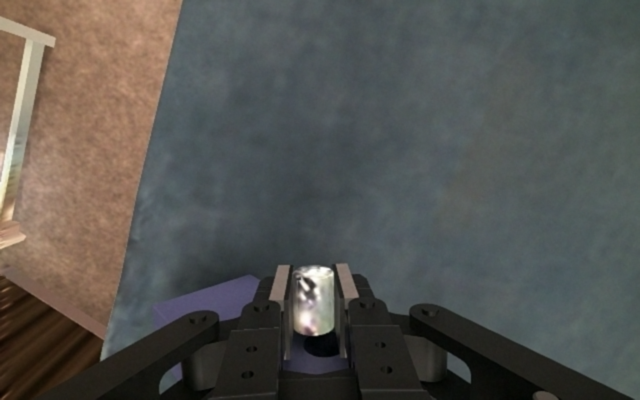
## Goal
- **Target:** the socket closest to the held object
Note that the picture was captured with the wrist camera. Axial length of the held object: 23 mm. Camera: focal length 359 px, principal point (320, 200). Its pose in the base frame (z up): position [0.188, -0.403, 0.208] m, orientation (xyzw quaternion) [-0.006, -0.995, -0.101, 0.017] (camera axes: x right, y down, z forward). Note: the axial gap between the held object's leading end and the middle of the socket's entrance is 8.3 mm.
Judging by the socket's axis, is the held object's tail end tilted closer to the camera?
no
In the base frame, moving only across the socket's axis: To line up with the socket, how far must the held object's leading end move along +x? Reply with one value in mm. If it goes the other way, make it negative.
-5
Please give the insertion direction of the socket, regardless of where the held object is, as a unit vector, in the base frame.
[0.00, 1.00, 0.00]
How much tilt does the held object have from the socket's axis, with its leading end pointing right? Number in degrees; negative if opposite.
0
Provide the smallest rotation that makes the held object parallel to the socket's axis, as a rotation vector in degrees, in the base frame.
[-4, 0, 0]
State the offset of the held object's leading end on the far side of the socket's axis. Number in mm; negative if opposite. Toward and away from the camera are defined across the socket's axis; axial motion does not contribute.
0
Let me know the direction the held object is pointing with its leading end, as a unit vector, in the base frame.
[0.00, 1.00, 0.07]
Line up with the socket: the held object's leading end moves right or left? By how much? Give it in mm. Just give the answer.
5 mm right
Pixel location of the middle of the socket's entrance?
(325, 343)
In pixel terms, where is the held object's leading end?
(314, 325)
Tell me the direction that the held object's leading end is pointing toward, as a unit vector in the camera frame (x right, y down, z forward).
[0.01, 0.99, 0.13]
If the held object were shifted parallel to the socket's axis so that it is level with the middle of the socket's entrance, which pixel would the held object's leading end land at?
(314, 343)
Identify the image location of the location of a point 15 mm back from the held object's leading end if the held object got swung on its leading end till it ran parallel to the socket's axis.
(313, 291)
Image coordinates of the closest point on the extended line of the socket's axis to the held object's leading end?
(325, 325)
